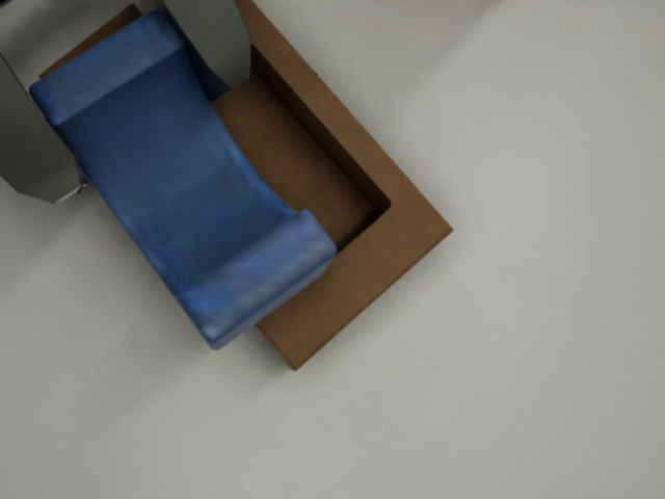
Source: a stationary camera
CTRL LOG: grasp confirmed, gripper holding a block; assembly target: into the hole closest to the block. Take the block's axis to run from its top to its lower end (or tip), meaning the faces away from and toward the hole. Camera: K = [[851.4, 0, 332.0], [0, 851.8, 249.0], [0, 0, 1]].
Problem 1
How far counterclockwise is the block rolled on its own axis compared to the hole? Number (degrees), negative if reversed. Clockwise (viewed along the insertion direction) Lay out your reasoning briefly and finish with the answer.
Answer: Across its lower end, its midline runs from (133, 241) to (245, 166)
Matched to the hole, that would run from (137, 246) to (241, 161)
So it's rolled about 5° clockwise
Answer: -5

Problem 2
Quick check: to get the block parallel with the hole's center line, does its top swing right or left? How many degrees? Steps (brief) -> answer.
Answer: Lower end at (190, 203)
20 mm back along its center line: (184, 179)
If it were straight, that would be at (184, 185)
The difference has a component of 0.1 px left
At about 5.12 px/mm, that's 0.1 / 5.12 = 0.0 mm
Its top leans asin(0.0 / 20) = 0° that way
Answer: 0°

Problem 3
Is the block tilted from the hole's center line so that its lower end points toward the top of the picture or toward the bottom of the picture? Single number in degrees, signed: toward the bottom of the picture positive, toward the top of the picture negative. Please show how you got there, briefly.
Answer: Lower end at (190, 203)
20 mm back along its center line: (184, 179)
If it were straight, that would be at (184, 185)
The difference has a component of 5.7 px toward the top of the picture
At about 4.97 px/mm, that's 5.7 / 4.97 = 1.1 mm
Its top leans asin(1.1 / 20) = 3° that way, so its lower end points toward the bottom of the picture
Answer: 3

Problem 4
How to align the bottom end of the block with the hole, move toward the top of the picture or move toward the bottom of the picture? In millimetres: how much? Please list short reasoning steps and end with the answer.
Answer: Lower end at (190, 203), hole at (255, 146)
Gap along the axis ≈ 3.4 mm
Pushed straight in, it lands at (191, 206)
Its miss has a component of 60.7 px toward the bottom of the picture
Scale that way ≈ 4.33 px/mm
Offset = 60.7 / 4.33 = 14.0 mm
Answer: Up, 14.0 mm

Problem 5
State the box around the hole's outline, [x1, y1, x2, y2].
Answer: [114, 5, 393, 292]

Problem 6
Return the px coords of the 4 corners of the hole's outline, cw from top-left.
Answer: (114, 87), (219, 5), (393, 204), (293, 292)

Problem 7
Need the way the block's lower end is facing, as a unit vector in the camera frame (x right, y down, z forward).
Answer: [-0.11, 0.18, 0.98]

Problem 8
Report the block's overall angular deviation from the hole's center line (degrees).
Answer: 3°
